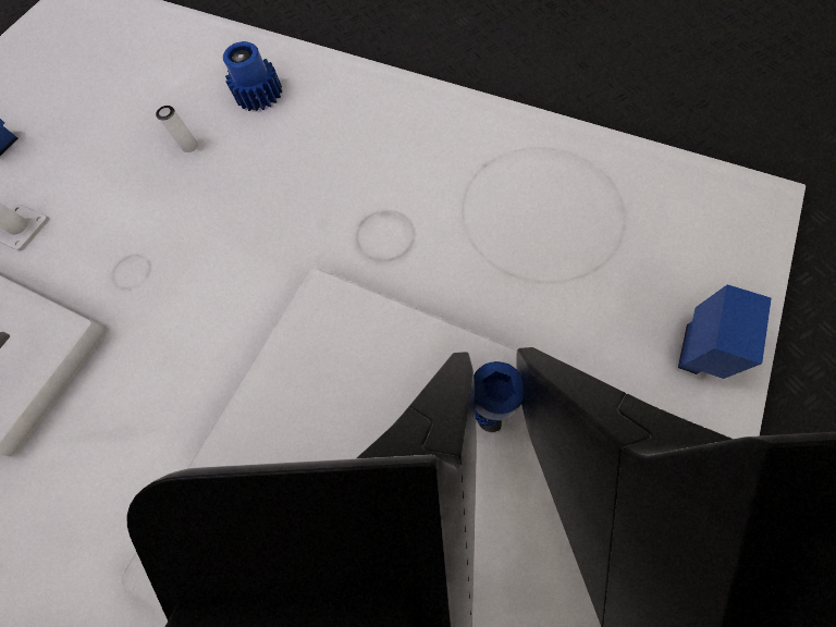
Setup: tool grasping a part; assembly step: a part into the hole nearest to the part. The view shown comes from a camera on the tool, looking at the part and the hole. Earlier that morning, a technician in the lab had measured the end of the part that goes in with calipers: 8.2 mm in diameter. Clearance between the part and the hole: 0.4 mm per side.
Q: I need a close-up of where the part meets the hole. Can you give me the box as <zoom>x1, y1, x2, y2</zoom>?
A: <zoom>430, 360, 540, 470</zoom>
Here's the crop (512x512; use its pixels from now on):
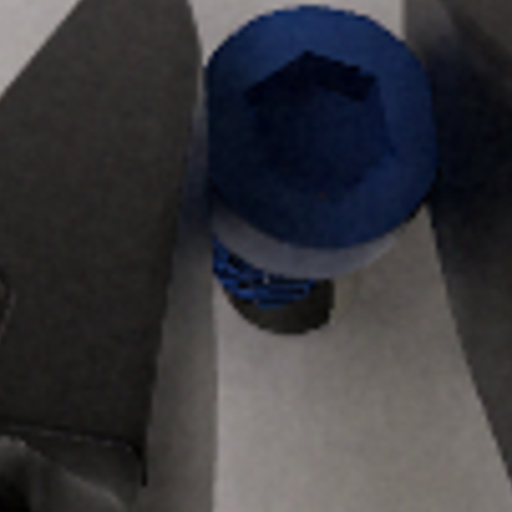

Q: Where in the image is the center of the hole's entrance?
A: [288, 261]

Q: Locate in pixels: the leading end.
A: [265, 241]

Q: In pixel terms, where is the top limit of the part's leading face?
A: [261, 176]

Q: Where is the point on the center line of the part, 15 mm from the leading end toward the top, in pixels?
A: [291, 183]

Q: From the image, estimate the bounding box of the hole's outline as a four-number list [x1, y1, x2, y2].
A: [217, 190, 360, 333]

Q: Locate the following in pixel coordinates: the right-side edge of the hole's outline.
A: [360, 260]

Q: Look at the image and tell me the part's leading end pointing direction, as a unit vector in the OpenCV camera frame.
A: [0.05, 0.42, 0.91]

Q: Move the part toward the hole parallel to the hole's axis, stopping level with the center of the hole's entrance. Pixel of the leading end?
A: [263, 245]

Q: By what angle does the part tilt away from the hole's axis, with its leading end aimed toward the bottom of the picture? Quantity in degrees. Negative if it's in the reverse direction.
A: 3

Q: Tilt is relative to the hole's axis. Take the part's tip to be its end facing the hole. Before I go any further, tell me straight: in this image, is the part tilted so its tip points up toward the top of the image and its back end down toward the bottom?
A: No

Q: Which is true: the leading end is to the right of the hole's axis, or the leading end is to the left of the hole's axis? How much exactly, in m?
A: 0.002 m left

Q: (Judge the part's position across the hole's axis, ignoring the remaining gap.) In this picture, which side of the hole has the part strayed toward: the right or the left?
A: It has strayed toward the left.

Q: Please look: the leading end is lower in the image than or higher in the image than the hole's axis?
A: higher

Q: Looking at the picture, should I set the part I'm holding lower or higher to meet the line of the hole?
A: lower

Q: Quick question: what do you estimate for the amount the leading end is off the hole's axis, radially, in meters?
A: 0.002
